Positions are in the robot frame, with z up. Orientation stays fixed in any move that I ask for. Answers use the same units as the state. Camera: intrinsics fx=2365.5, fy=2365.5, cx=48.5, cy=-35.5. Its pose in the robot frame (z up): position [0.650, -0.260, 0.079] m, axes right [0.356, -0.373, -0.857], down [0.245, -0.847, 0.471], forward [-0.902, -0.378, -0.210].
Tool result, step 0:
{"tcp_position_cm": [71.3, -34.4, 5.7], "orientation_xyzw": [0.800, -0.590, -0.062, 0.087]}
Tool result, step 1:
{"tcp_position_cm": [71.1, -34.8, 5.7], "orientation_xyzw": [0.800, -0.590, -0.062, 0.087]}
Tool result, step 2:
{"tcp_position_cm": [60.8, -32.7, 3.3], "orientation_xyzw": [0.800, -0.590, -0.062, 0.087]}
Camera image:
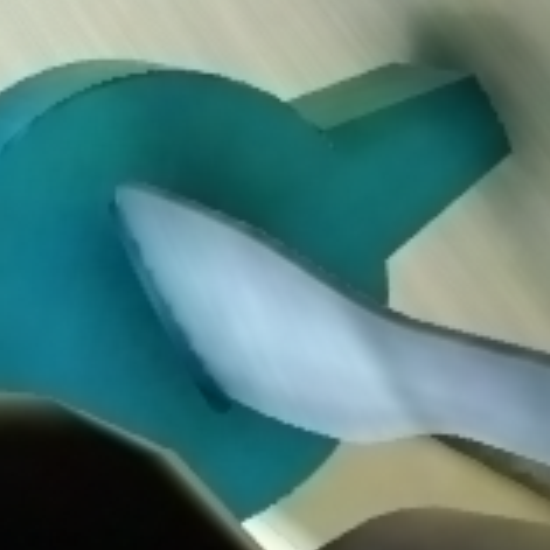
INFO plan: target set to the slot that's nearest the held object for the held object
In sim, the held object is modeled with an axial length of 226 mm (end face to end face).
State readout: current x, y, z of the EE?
[60.8, -32.7, 3.3]

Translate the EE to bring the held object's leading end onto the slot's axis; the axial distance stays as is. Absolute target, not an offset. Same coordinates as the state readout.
[60.9, -33.0, 3.2]
